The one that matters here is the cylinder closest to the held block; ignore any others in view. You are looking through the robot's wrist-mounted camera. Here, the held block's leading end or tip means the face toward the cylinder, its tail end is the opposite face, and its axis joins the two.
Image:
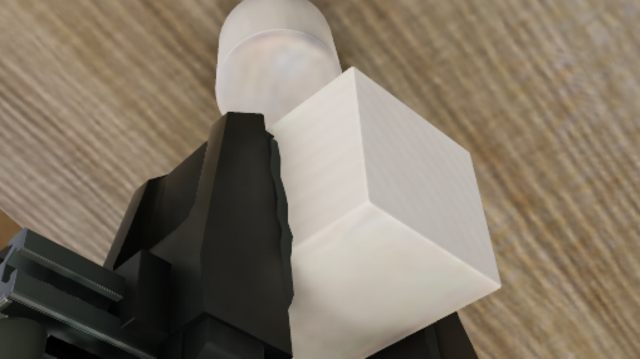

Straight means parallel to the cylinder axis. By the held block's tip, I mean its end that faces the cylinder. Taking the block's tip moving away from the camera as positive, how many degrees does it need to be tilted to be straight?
20°
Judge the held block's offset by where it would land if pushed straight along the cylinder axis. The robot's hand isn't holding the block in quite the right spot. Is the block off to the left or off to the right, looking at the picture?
It's off to the left.
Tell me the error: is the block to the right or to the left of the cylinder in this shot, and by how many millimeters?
To the left, 1 millimeter
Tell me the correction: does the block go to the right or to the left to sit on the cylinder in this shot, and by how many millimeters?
To the right, 1 millimeter
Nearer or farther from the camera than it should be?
farther
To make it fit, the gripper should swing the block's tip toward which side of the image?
Left
